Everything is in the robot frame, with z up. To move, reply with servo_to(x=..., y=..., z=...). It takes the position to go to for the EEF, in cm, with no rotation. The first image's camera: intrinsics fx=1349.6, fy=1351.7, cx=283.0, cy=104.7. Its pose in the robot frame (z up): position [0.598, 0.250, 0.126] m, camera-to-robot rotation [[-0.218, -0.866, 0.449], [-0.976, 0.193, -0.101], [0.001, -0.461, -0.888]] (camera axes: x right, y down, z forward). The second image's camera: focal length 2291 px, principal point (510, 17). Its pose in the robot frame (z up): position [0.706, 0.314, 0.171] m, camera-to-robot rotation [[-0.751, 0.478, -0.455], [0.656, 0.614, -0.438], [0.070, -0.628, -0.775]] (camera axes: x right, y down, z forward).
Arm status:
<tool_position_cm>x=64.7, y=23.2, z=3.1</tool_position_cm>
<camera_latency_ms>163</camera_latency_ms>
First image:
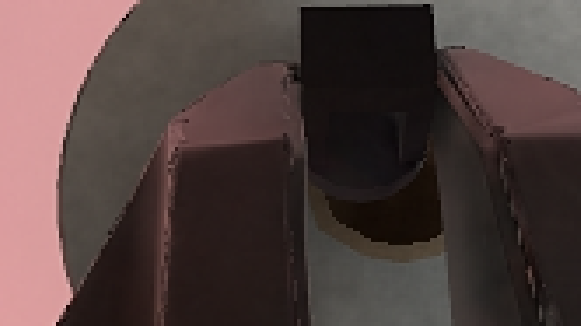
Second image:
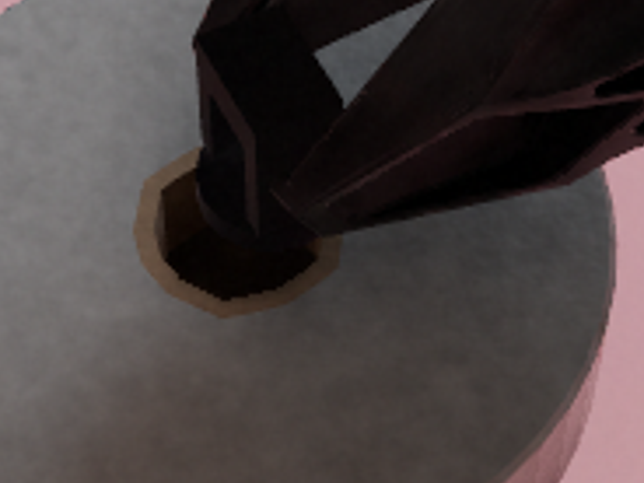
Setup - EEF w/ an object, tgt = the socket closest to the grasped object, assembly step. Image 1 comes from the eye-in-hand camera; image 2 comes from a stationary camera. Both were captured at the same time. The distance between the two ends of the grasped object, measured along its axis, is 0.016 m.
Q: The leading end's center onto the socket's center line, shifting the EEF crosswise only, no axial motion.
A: servo_to(x=64.7, y=22.8, z=3.1)
